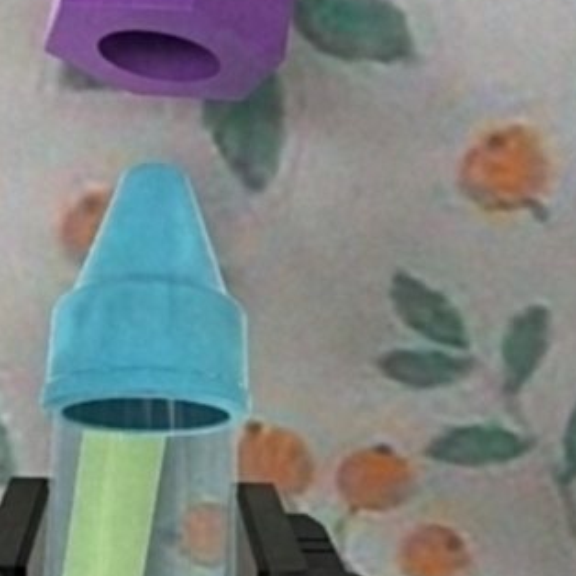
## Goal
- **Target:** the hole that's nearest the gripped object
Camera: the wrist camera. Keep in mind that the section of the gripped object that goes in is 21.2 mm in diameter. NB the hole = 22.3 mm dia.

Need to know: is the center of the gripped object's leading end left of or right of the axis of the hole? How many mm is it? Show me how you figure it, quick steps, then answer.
Leading end at [155, 174], hole at [159, 57]
Gap along the axis ≈ 21.5 mm
Pushed straight in, it lands at [174, 59]
Its miss has a component of 15.8 px right
Scale that way ≈ 5.63 px/mm
Offset = 15.8 / 5.63 = 2.8 mm
Answer: 2.8 mm right
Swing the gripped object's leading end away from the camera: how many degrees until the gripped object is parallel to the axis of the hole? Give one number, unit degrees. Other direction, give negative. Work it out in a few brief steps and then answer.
If it were straight, the gripped object would be seen about 75° from end-on
It's seen about 65° from end-on
Its back end leans 75 - 65 = 10° toward the camera, so its leading end points away from the camera
Answer: -10
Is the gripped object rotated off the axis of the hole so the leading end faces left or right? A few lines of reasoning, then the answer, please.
Leading end at [155, 174]
50 mm back along its center line: [144, 465]
If it were straight, that would be at [105, 466]
The difference has a component of 36.5 px right
At about 6.28 px/mm, that's 36.5 / 6.28 = 5.8 mm
Its back end leans asin(5.8 / 50) = 7° that way, so its leading end points left
Answer: Left
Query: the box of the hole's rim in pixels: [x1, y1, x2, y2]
[97, 30, 221, 81]
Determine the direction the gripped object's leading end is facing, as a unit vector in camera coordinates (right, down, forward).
[0.01, -0.93, 0.37]
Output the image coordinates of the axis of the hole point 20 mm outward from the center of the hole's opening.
[140, 163]
